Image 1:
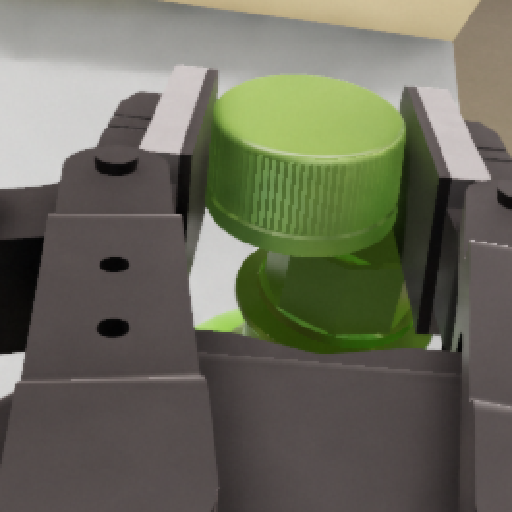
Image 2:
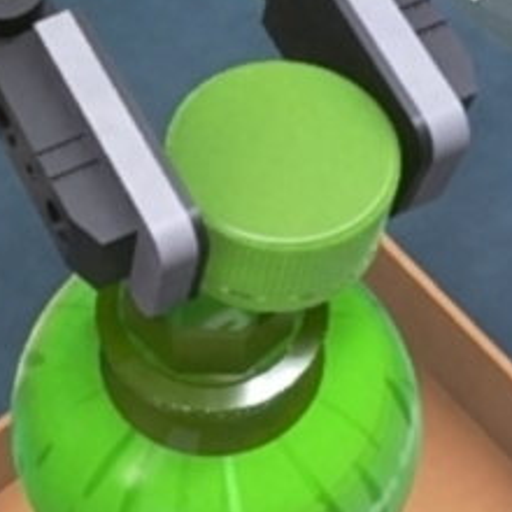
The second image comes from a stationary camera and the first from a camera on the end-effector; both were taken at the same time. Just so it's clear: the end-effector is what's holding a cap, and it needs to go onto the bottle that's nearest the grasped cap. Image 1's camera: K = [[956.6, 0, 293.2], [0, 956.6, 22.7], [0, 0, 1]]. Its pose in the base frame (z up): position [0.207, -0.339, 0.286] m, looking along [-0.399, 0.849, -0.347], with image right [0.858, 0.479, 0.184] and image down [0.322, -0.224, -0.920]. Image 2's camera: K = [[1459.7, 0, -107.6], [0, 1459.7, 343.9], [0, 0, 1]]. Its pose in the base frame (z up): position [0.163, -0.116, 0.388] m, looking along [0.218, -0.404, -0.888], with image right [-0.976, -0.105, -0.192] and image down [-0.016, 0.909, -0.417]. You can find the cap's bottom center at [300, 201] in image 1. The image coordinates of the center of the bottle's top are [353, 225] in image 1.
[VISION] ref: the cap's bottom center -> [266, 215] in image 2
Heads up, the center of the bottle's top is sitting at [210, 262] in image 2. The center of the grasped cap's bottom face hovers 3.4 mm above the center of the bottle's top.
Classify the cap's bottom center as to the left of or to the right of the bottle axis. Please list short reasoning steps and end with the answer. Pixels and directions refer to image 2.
Bottom at [266, 215], bottle at [210, 262]
Gap along the axis ≈ 3.4 mm
Pushed straight on, it lands at [266, 227]
Its miss has a component of 54.4 px right
Scale that way ≈ 7.41 px/mm
Offset = 54.4 / 7.41 = 7.3 mm
So: right
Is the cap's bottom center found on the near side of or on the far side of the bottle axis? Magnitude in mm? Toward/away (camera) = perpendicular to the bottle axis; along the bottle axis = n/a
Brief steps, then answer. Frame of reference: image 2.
Image 2: bottom at [266, 215], bottle at [210, 262]
Image 1: bottom at [300, 201], bottle at [353, 225]
Let g be the gap along the axis, d the offset away from image 2's camera, and s the offset to the right in image 2
s ≈ 7.3 mm
In image 2 it looks 6.3 mm out along the axis: 0.47 g + 0.88 d - 0.03 s = 6.3
In image 1 it looks 1.4 mm out along the axis: 0.86 g - 0.49 d + 0.18 s = 1.4
Solving: g = 3.3 mm, d = 5.6 mm
So: far side, 5.6 mm
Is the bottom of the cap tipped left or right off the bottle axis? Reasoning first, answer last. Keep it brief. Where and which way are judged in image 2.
Bottom at [266, 215]
10 mm back along its center line: [276, 174]
If it were straight, that would be at [269, 177]
The difference has a component of 6.9 px right
At about 7.9 px/mm, that's 6.9 / 7.9 = 0.9 mm
Its rear end leans asin(0.9 / 10) = 5° that way, so its bottom points left
So: left
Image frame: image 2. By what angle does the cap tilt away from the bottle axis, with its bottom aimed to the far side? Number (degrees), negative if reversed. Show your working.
Bottom at [266, 215]
10 mm back along its center line: [276, 174]
If it were straight, that would be at [269, 177]
The difference has a component of 3.2 px to the far side
At about 6.6 px/mm, that's 3.2 / 6.6 = 0.5 mm
Its rear end leans asin(0.5 / 10) = 3° that way, so its bottom points to the near side
So: -3
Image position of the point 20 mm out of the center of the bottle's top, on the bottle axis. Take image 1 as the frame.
[380, 114]
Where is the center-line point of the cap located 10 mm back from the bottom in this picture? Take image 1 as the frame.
[306, 145]
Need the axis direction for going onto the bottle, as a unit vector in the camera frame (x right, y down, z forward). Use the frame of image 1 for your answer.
[-0.18, 0.92, 0.35]
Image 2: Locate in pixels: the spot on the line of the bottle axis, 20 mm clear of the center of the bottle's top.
[210, 188]
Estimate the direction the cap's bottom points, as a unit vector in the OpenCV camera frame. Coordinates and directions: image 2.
[0.10, 0.46, 0.88]
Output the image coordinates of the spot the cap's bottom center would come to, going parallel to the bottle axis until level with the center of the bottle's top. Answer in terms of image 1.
[296, 220]
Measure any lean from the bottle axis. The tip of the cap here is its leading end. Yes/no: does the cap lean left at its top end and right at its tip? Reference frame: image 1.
yes
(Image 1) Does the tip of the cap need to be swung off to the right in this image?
No.
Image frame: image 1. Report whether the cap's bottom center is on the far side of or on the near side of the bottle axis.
near side
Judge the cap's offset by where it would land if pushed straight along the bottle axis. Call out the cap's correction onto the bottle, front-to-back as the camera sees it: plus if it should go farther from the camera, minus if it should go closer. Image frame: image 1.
+2.5 mm
